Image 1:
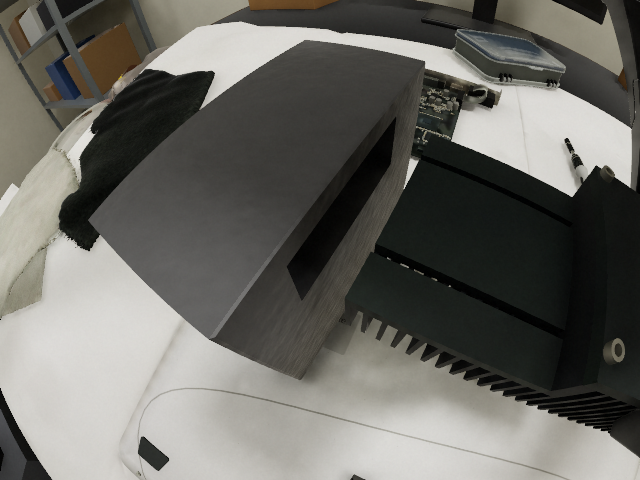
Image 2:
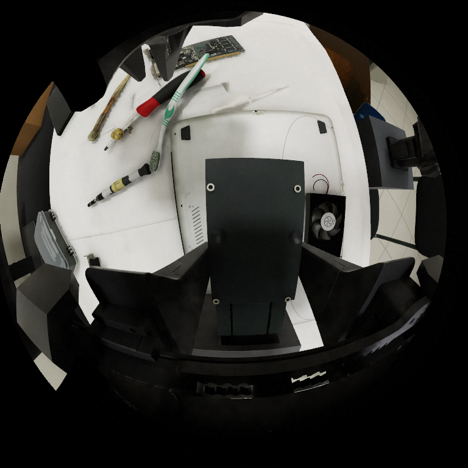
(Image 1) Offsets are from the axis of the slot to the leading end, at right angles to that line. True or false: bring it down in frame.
False
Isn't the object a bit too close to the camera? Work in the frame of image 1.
No
